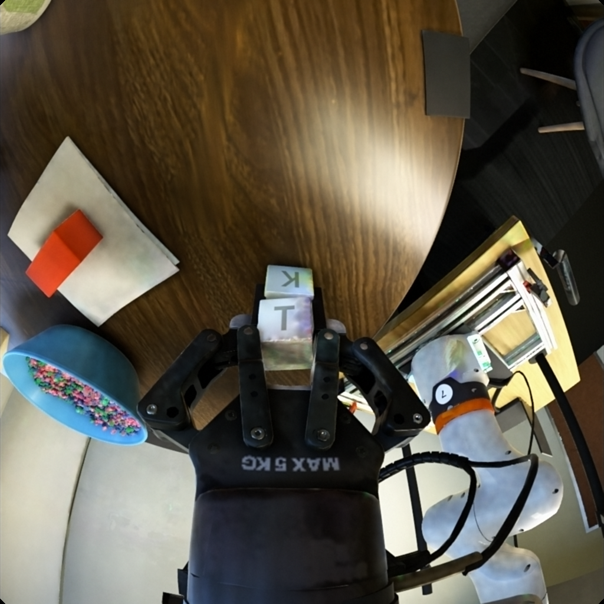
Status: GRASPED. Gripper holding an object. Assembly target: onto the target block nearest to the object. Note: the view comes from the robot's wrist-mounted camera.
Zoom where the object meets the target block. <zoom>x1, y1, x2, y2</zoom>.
<zoom>240, 270, 340, 370</zoom>
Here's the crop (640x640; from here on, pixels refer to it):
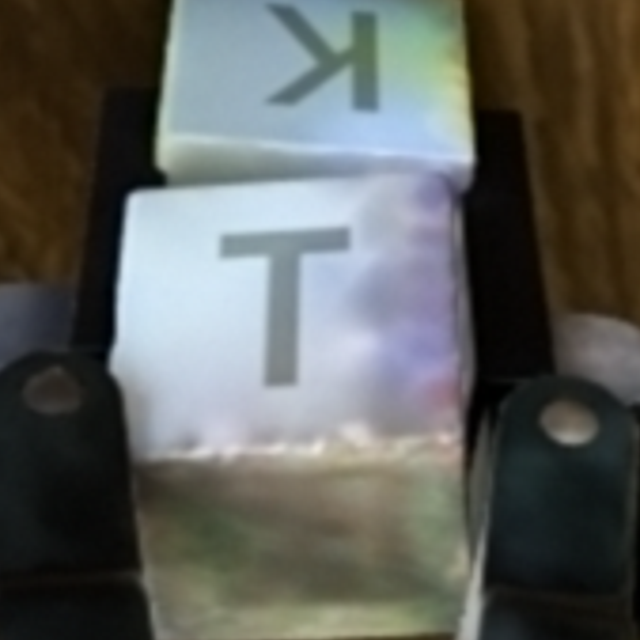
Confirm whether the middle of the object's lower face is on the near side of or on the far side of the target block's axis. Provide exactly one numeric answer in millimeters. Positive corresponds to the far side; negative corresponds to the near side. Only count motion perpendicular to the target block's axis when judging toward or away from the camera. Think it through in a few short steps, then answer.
Leading end at [303, 285], target block at [303, 265]
Gap along the axis ≈ 3.0 mm
Pushed straight on, it lands at [304, 263]
Its miss has a component of 1.3 px to the near side
Scale that way ≈ 7.49 px/mm
Offset = 1.3 / 7.49 = 0.2 mm
=> -0.2
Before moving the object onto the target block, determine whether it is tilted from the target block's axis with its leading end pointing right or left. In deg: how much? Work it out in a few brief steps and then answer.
Leading end at [303, 285]
30 mm back along its center line: [297, 546]
If it were straight, that would be at [297, 532]
The difference has a component of 0.8 px right
At about 11.79 px/mm, that's 0.8 / 11.79 = 0.1 mm
Its back end leans asin(0.1 / 30) = 0° that way
=> 0°
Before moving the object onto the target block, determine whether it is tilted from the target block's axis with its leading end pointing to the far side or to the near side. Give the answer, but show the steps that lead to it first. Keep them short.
If it were straight, the object would be seen about 44° from end-on
It's seen about 48° from end-on
Its back end leans 48 - 44 = 4° to the far side, so its leading end points to the near side
=> near side
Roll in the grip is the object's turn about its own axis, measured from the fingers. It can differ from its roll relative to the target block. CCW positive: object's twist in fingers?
+10°
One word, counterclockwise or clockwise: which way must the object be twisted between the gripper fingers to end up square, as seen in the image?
clockwise
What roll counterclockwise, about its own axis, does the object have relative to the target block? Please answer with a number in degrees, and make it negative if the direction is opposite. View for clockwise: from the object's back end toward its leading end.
10
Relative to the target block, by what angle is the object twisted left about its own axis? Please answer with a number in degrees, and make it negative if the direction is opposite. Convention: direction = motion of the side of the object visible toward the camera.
10
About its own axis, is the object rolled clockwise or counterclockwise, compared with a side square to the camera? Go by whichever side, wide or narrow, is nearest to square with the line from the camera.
counterclockwise
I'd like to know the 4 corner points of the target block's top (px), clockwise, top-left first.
[155, 136], [477, 161], [436, 378], [147, 358]
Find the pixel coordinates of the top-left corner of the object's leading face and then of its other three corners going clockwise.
[125, 184], [451, 165], [464, 375], [175, 389]
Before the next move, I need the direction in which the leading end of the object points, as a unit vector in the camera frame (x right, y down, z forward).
[-0.01, -0.72, 0.70]
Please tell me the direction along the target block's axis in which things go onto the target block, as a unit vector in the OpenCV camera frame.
[-0.02, -0.67, 0.75]
